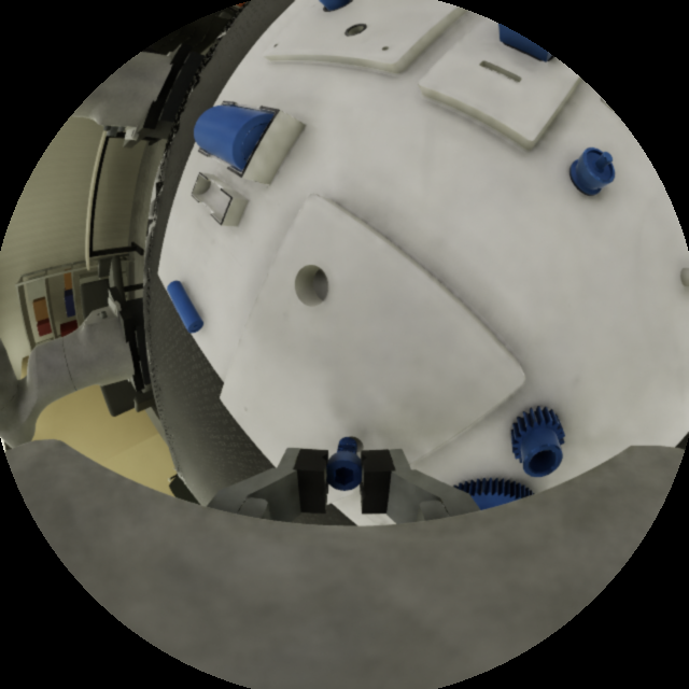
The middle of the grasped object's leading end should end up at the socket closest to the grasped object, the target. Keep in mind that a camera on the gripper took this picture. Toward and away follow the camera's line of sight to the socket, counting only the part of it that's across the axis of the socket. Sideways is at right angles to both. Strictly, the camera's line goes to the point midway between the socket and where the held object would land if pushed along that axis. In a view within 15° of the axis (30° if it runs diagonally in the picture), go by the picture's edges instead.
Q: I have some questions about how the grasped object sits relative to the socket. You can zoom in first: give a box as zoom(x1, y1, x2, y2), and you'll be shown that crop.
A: zoom(280, 390, 390, 500)
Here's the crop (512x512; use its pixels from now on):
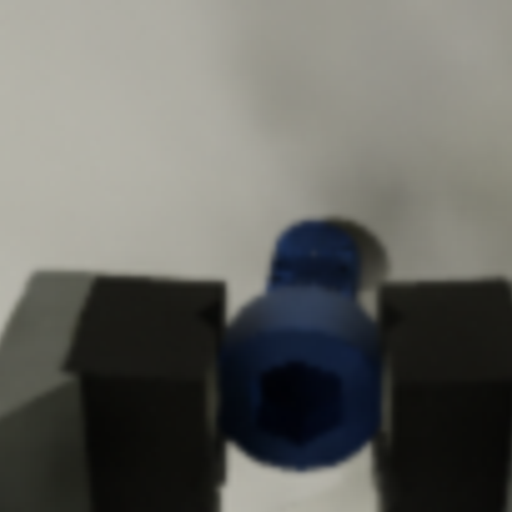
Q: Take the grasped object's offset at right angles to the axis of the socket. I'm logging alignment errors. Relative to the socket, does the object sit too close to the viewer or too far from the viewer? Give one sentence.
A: It sits too close to the viewer.
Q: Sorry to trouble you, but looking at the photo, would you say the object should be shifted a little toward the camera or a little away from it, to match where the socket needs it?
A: away
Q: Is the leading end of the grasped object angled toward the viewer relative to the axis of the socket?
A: No
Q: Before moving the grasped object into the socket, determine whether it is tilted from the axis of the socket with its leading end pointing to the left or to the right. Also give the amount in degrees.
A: Left, 13 deg
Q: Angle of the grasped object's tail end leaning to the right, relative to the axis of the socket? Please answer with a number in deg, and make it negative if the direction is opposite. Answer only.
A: 13
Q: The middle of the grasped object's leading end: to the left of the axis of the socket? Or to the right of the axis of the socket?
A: Left
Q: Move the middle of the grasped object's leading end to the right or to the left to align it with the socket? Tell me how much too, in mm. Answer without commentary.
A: Right, 2.2 mm
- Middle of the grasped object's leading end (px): (317, 257)
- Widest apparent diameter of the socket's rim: 89 px
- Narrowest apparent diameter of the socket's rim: 61 px
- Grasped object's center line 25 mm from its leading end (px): (299, 383)
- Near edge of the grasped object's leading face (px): (338, 222)
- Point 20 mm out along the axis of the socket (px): (241, 381)
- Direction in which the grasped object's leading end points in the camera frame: [0.06, 0.01, 1.00]
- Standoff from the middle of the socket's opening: 5.4 mm
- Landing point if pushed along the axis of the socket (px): (343, 226)
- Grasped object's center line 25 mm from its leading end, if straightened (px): (166, 426)
